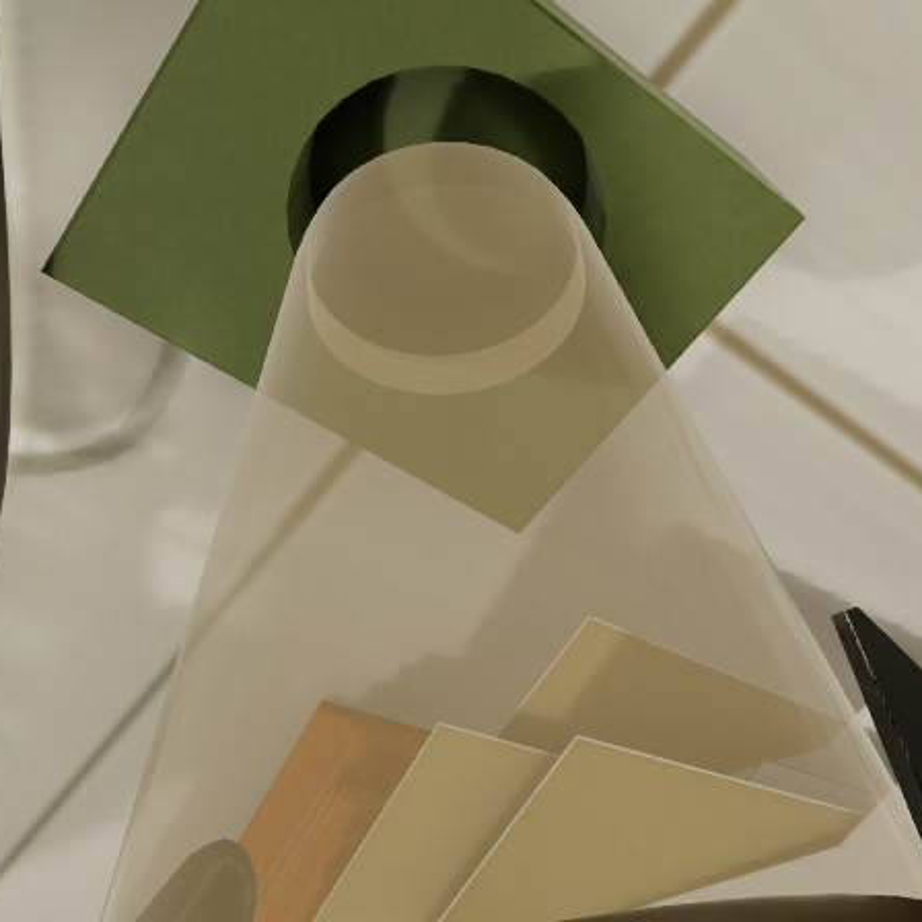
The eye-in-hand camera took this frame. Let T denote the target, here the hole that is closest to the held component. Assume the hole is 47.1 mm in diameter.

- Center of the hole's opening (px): [449, 227]
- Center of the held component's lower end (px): [445, 259]
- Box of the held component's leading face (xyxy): [304, 139, 580, 356]
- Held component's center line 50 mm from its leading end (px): [480, 554]
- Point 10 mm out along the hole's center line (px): [448, 252]
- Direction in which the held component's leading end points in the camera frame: [-0.15, -0.68, 0.72]
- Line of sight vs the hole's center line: 20.3°
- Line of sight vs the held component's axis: 38.4°
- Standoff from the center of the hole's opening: 5.7 mm
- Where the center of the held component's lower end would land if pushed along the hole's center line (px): [445, 245]
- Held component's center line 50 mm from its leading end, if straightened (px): [439, 458]

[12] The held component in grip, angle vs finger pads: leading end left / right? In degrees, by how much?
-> Right, 0.8°

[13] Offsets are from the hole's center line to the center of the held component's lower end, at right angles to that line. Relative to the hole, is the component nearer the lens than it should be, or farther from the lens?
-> Farther

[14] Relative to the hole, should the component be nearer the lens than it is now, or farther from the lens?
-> Nearer

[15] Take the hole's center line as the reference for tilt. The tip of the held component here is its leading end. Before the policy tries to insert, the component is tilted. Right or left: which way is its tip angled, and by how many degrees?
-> Left, 5.2 degrees

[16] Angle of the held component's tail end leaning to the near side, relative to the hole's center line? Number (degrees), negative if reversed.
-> -15.8

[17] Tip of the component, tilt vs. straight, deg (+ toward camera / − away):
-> 15.8°
